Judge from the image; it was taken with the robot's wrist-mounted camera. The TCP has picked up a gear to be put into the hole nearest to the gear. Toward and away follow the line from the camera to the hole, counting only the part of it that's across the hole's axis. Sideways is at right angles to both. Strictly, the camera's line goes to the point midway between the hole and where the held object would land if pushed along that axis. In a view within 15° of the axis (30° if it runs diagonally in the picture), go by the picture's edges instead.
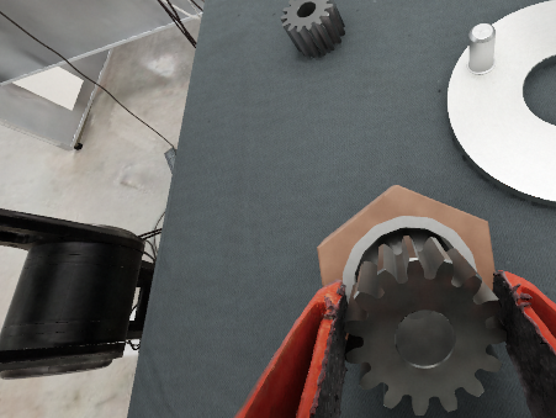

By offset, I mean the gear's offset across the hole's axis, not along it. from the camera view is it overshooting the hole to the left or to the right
to the left

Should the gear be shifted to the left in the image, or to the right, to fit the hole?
It should be shifted to the right.

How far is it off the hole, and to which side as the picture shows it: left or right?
0.8 mm to the left

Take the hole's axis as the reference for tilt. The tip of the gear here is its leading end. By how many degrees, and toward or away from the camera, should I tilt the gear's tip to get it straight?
3 degrees, away from the camera.

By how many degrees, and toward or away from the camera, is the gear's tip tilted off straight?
3 degrees, toward the camera.

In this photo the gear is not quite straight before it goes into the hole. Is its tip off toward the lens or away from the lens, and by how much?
Toward the lens, 3°

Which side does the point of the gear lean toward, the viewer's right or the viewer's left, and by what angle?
The viewer's right, 6°

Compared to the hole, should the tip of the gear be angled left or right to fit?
Left.
